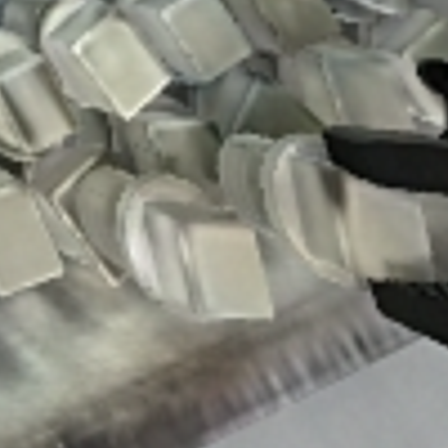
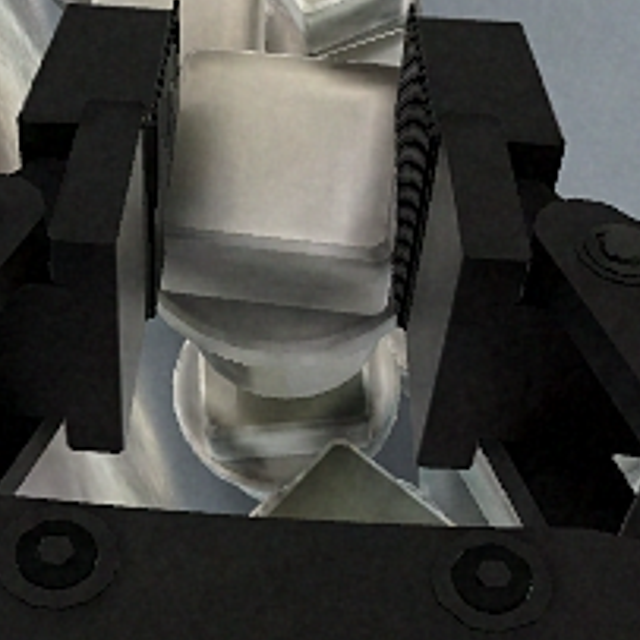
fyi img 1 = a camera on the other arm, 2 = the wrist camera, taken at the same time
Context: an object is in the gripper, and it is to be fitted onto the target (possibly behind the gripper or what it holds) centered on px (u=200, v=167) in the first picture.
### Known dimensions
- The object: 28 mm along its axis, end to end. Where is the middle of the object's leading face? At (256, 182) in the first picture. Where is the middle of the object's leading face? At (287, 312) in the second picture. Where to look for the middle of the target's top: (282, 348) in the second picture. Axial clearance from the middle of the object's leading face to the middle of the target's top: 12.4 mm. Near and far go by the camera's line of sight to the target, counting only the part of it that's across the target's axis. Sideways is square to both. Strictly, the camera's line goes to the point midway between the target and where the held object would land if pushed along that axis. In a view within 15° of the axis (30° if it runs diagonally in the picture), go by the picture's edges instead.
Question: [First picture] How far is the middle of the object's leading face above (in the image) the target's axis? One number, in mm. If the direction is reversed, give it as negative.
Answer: 2
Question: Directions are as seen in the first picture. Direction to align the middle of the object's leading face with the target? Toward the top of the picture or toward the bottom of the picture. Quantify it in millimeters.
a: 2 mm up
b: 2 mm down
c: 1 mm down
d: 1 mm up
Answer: b
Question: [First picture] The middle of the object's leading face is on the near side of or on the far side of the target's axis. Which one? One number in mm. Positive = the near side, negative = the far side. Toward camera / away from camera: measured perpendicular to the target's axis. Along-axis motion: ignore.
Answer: -2
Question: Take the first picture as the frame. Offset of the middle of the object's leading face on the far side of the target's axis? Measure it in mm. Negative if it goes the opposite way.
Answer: 2
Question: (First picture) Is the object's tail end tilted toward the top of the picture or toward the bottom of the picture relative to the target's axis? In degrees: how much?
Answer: up, 1°
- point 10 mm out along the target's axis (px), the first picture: (239, 183)
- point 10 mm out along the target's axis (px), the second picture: (278, 305)
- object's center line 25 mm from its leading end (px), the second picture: (283, 166)
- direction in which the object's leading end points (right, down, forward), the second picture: [0.07, 0.57, 0.82]
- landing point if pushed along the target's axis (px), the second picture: (292, 366)
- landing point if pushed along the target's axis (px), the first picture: (207, 162)
